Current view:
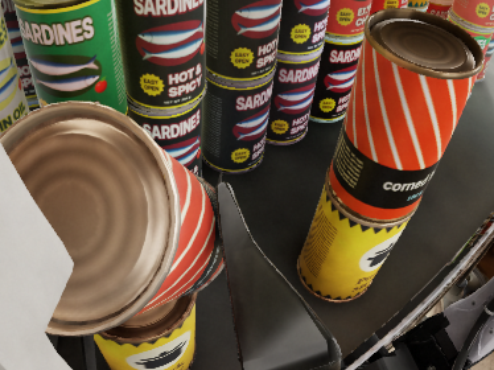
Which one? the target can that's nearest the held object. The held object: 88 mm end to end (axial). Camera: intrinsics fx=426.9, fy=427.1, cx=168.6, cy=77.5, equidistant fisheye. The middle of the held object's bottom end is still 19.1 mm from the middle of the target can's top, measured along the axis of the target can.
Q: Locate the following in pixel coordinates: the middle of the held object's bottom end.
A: (167, 233)

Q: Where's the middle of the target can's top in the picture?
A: (133, 283)

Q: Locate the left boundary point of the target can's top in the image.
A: (70, 290)

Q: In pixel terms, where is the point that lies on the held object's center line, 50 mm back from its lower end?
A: (121, 227)

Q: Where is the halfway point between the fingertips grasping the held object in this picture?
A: (145, 214)

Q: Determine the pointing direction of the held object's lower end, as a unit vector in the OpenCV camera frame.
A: [0.27, 0.38, 0.89]

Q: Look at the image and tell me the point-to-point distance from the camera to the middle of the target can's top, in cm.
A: 18.7 cm

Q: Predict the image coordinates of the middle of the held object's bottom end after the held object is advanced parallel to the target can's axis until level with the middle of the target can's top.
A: (169, 257)

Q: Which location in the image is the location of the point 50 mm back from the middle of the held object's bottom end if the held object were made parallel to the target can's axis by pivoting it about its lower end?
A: (160, 146)

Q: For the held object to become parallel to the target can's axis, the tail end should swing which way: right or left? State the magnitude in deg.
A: Right, 18°

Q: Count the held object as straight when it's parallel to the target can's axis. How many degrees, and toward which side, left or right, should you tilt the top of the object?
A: 18 degrees, right

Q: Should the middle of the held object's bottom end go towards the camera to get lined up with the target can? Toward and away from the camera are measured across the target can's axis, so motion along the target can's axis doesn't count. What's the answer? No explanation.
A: Yes

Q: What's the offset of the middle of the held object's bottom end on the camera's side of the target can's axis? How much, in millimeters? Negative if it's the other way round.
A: -10.7

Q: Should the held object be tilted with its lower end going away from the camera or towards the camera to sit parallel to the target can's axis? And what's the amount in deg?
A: Towards, 30°

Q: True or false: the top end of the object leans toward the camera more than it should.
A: True

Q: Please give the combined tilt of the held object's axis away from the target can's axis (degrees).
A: 34°
